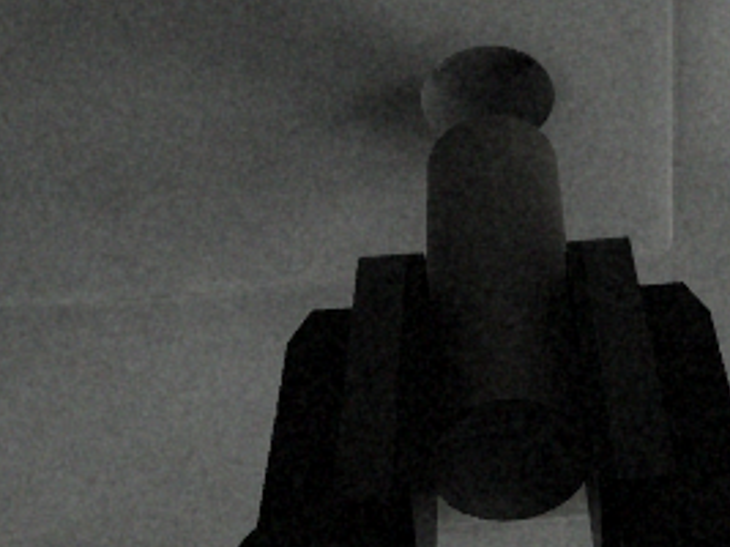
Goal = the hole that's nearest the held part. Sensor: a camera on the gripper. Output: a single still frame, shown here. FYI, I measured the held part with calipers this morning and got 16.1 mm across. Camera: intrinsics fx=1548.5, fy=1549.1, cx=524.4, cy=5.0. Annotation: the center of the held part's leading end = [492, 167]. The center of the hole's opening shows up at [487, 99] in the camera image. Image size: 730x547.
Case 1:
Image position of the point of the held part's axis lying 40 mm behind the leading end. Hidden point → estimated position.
[504, 397]

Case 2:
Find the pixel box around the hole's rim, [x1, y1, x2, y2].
[422, 47, 552, 148]

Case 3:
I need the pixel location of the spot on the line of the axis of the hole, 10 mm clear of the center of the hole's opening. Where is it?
[491, 150]

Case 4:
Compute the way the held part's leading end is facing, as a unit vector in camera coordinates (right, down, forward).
[-0.05, -0.49, 0.87]

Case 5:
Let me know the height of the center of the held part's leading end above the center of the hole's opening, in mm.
11.1 mm

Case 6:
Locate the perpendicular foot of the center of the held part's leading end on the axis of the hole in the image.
[491, 155]

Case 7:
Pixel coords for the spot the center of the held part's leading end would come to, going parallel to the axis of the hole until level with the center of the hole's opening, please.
[488, 109]

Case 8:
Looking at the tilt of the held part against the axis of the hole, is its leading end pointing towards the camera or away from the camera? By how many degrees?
away, 6°

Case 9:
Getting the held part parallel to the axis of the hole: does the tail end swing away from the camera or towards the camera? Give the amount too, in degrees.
away, 6°

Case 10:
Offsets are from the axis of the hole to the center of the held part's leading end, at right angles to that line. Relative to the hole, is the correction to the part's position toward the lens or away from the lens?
Toward the lens

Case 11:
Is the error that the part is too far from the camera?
Yes
